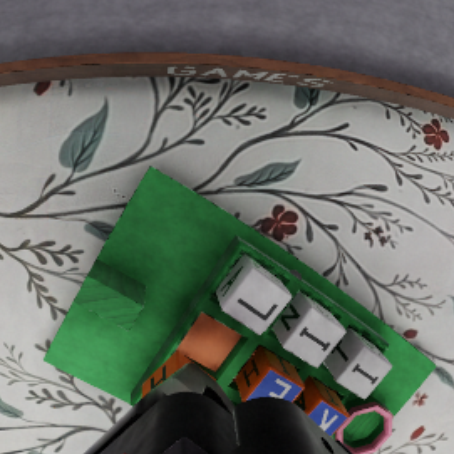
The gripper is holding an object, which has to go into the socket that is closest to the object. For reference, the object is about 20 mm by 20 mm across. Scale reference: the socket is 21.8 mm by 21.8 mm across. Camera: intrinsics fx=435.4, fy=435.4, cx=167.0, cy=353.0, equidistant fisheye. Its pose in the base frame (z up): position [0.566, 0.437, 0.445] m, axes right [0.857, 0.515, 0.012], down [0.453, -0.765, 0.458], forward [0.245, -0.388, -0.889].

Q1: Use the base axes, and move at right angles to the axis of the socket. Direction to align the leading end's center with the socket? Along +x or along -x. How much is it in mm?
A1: +x, 11.1 mm
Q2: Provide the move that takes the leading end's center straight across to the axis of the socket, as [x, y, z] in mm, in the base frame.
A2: [11.1, 8.4, 0.0]
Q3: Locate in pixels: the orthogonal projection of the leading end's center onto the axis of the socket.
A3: (216, 378)
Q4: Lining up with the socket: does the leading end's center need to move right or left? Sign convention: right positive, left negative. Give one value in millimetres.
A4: +13.9
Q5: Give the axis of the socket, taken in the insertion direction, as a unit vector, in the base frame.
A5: [0.00, 0.00, -1.00]
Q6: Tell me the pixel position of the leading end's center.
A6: (178, 382)
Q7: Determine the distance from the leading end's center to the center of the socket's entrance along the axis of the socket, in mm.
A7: 25.8 mm
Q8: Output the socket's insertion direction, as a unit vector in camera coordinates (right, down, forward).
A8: [-0.01, -0.46, 0.89]
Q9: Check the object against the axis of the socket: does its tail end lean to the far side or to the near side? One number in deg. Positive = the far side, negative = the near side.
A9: +3
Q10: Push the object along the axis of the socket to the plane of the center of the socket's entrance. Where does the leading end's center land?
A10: (176, 350)
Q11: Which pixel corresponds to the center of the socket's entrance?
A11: (209, 346)
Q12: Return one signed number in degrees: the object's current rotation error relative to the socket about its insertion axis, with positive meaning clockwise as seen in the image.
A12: 10
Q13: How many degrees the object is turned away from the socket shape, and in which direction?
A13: 10° clockwise
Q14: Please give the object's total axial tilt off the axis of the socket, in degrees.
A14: 3°
